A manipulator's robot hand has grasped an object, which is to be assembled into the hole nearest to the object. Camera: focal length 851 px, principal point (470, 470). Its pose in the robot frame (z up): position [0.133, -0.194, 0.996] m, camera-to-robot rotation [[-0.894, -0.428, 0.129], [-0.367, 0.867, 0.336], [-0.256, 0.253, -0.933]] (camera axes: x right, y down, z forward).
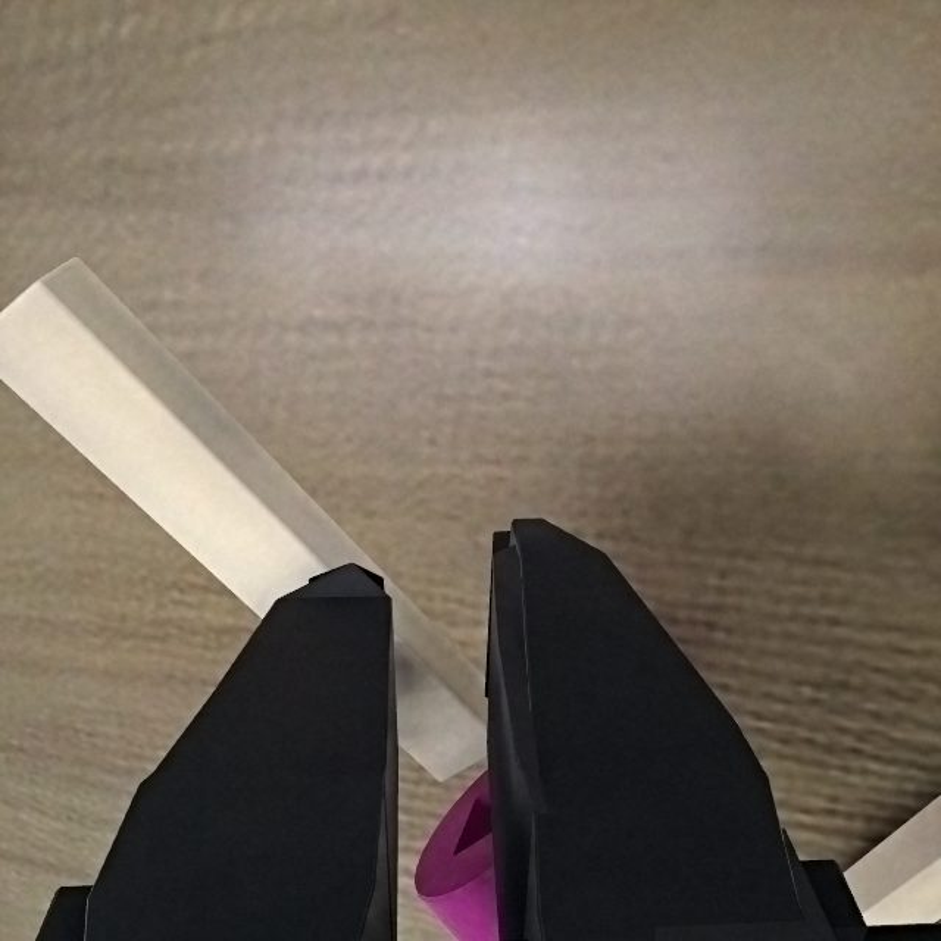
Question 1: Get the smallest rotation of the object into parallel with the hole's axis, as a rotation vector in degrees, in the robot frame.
[8, 18, 9]
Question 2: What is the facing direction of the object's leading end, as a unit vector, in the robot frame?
[-0.78, 0.52, -0.34]
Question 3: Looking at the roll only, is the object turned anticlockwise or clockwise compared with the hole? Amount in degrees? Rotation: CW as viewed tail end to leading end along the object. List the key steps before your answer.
Across its leading end, its midline runs from (439, 754) to (503, 717)
Matched to the hole, that would run from (439, 751) to (503, 720)
So it's rolled about 6° anticlockwise
Final answer: 6 deg anticlockwise
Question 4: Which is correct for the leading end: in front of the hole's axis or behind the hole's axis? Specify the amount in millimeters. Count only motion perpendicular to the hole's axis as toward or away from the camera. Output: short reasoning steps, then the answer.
Leading end at (471, 736), hole at (498, 803)
Gap along the axis ≈ 8.4 mm
Pushed straight in, it lands at (515, 786)
Its miss has a component of 0.6 px away from the viewer
Scale that way ≈ 2.68 px/mm
Offset = 0.6 / 2.68 = 0.2 mm
Final answer: 0.2 mm behind
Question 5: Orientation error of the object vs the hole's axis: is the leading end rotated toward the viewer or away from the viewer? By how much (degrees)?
21 deg away
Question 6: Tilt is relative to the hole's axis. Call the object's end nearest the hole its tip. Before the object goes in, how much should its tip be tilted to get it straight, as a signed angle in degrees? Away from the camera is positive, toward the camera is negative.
-21°
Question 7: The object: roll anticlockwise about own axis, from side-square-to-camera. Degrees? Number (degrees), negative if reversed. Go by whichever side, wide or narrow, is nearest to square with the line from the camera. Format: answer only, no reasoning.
-29
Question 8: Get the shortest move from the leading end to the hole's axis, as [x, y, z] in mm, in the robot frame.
[1.0, 2.1, 1.8]
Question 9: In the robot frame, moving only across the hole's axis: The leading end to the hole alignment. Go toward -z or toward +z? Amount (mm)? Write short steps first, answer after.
Move to the right ≈ -2.9 mm, along [-0.35, -0.76, -0.55]
Move away from the viewer ≈ -0.2 mm, along [0.23, 0.50, -0.83]
z: -2.9 × -0.55 + -0.2 × -0.83 = 1.8 mm
Final answer: 1.8 mm +z
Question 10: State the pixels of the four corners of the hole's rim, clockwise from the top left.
(476, 796), (542, 752), (524, 811), (451, 858)
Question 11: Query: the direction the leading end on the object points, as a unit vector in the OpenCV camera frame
[0.59, 0.70, 0.39]
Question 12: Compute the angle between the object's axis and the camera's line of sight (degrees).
54
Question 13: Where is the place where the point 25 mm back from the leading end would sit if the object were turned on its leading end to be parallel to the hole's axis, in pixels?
(337, 584)
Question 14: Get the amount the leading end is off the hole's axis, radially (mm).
2.9
